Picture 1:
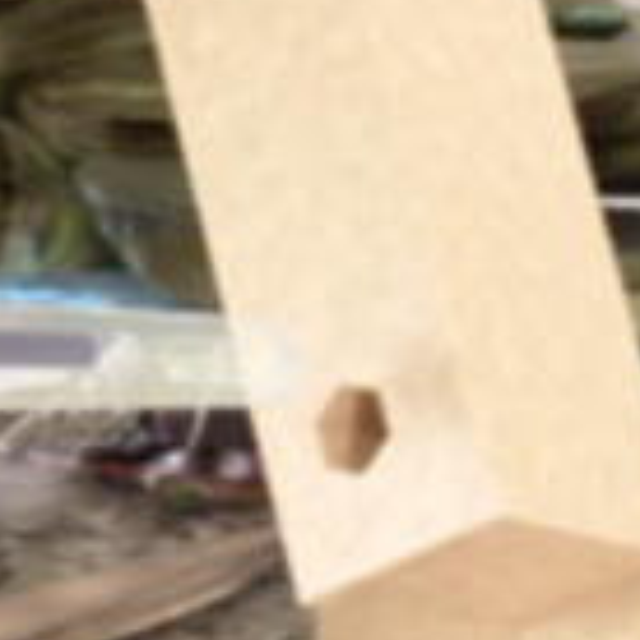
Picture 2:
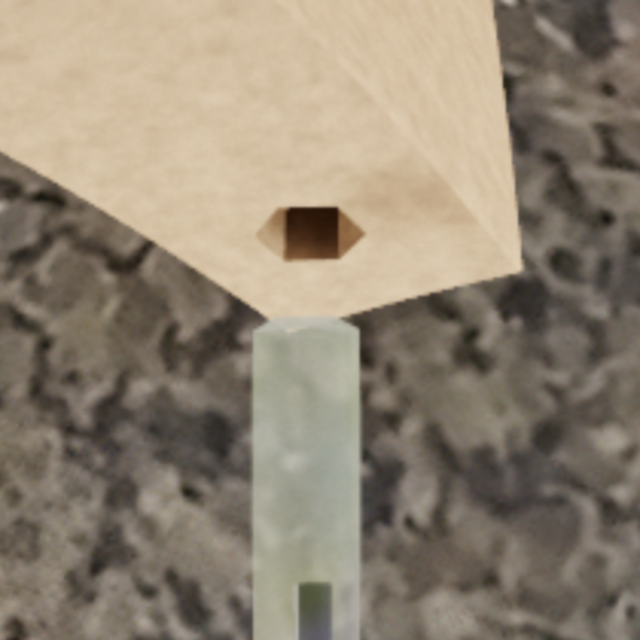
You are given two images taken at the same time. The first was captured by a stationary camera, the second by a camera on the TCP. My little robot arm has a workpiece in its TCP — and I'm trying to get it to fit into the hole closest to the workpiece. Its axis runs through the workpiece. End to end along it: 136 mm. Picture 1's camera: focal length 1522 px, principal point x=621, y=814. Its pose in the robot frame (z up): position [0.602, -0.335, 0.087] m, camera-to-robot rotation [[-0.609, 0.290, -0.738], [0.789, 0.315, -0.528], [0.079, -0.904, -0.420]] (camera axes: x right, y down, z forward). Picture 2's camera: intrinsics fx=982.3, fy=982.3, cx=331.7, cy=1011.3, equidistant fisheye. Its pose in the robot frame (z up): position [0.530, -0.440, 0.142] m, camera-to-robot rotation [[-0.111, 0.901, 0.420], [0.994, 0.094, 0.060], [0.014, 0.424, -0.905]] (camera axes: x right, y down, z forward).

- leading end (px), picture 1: x=269, y=361
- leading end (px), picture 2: x=306, y=328

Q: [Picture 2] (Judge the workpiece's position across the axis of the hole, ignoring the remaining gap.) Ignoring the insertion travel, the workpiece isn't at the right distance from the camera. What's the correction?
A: Move it farther from the camera.

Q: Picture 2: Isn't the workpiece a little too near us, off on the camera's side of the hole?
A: Yes
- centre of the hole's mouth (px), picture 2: x=309, y=234
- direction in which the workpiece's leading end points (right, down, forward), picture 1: [0.51, -0.23, 0.83]
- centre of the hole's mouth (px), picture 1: x=351, y=429
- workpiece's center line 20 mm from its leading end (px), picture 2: x=306, y=575

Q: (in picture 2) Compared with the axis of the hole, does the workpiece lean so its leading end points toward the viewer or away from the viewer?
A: toward
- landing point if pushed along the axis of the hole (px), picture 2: x=306, y=209
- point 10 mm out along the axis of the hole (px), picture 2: x=309, y=327
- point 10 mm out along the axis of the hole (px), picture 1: x=281, y=410
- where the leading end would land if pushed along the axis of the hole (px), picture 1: x=357, y=389
